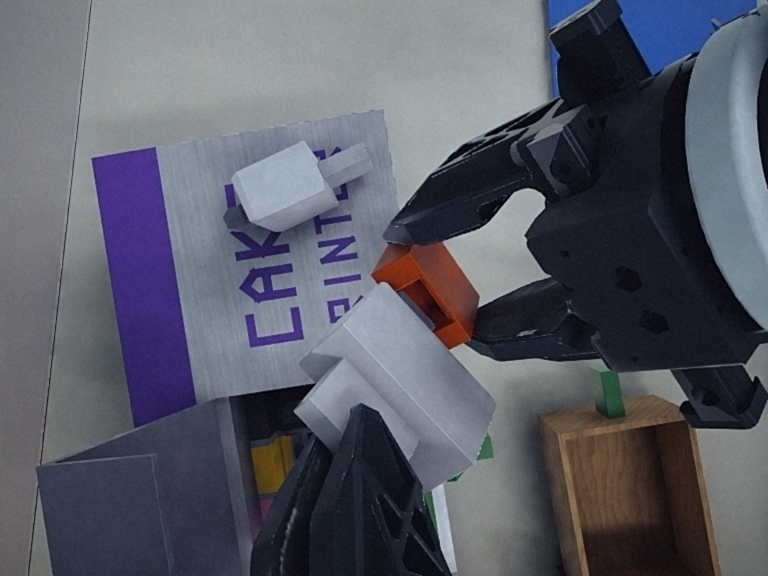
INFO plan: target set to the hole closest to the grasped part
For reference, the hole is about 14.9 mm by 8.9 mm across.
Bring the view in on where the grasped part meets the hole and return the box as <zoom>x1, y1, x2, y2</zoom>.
<zoom>320, 220, 520, 420</zoom>
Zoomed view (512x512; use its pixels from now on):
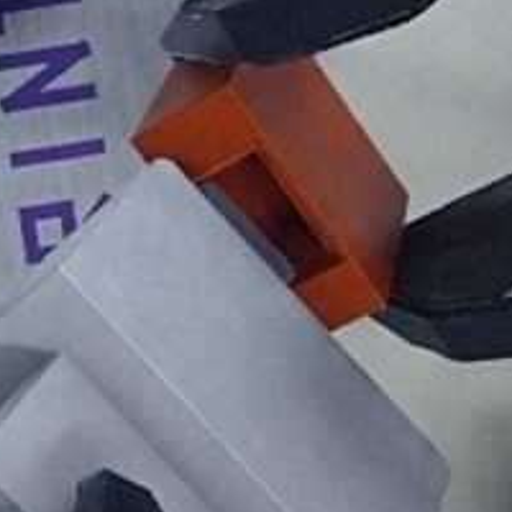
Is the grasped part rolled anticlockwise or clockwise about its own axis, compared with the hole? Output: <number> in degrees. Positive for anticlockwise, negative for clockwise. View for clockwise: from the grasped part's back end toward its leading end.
11
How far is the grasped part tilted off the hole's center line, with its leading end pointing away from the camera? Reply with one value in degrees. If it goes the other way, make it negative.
1
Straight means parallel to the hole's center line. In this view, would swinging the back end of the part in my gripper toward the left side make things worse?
Yes
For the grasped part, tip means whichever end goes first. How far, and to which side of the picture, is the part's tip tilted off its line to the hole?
8° to the right
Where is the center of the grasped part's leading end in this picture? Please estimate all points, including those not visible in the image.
(236, 234)
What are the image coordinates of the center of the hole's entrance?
(259, 222)
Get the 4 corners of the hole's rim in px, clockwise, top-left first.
(181, 187), (254, 146), (336, 257), (263, 295)
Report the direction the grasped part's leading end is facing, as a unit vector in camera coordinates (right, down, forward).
[0.35, -0.38, 0.85]
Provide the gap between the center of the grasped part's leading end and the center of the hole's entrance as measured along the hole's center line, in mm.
3.9
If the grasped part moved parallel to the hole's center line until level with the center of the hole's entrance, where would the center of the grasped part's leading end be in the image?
(243, 218)
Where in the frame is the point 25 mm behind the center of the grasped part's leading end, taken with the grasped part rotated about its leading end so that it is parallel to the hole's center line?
(188, 357)
